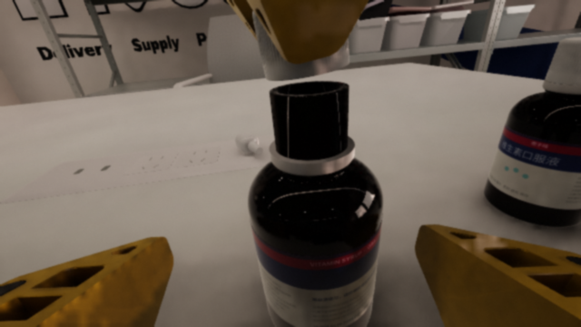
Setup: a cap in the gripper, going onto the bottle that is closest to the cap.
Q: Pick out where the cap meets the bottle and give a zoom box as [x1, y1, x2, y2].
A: [210, 0, 380, 170]
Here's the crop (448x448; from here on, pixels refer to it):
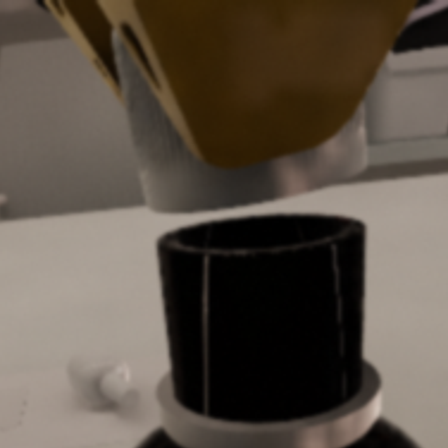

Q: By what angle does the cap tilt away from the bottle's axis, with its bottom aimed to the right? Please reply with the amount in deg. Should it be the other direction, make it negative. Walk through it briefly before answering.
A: Bottom at (254, 185)
10 mm back along its center line: (241, 96)
If it were straight, that would be at (250, 94)
The difference has a component of 8.7 px to the left
At about 8.53 px/mm, that's 8.7 / 8.53 = 1.0 mm
Its tail end leans asin(1.0 / 10) = 6° that way, so its bottom points to the right
=> 6

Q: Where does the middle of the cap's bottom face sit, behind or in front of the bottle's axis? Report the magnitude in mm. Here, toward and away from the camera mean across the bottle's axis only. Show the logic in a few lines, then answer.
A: Bottom at (254, 185), bottle at (259, 232)
Gap along the axis ≈ 3.6 mm
Pushed straight on, it lands at (256, 215)
Its miss has a component of 16.6 px away from the viewer
Scale that way ≈ 1.46 px/mm
Offset = 16.6 / 1.46 = 11.4 mm
=> Behind, 11.4 mm

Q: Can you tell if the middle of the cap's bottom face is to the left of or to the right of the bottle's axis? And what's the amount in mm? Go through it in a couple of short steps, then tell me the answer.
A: Bottom at (254, 185), bottle at (259, 232)
Gap along the axis ≈ 3.6 mm
Pushed straight on, it lands at (256, 215)
Its miss has a component of 2.4 px to the left
Scale that way ≈ 8.4 px/mm
Offset = 2.4 / 8.4 = 0.3 mm
=> Left, 0.3 mm

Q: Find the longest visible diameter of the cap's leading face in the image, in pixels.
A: 224 px

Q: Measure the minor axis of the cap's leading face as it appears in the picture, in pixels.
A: 34 px

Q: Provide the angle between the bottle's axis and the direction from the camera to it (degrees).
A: 80°

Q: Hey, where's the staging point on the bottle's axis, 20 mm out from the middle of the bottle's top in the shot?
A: (249, 20)

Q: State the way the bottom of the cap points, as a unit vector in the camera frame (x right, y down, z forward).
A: [0.18, 0.86, 0.47]
